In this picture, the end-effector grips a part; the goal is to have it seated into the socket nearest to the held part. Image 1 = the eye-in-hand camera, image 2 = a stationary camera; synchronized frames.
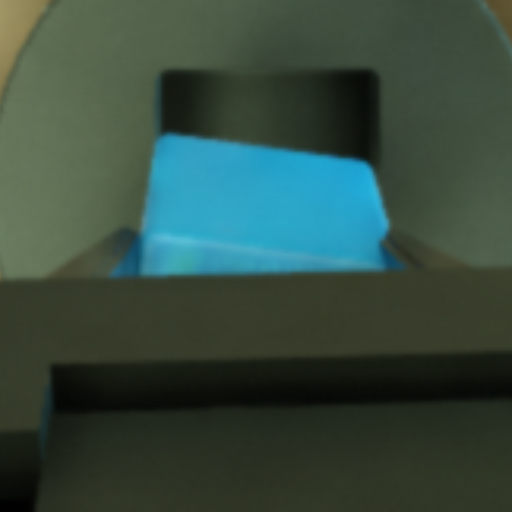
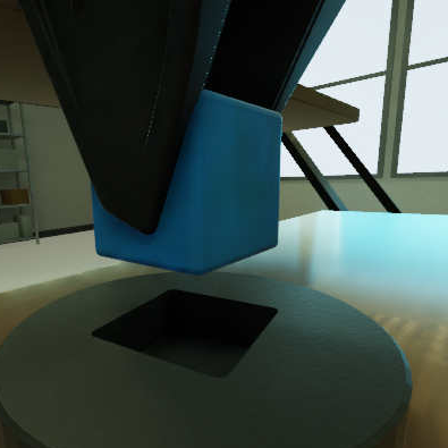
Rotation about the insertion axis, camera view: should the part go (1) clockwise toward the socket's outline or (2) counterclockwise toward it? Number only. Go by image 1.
2

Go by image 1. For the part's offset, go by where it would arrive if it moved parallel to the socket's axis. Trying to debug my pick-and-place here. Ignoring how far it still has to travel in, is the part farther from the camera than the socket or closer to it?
Farther

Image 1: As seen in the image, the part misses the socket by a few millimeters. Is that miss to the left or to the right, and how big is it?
To the left, 2.7 mm

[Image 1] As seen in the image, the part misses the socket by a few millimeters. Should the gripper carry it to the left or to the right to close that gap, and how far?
To the right, 2.7 mm
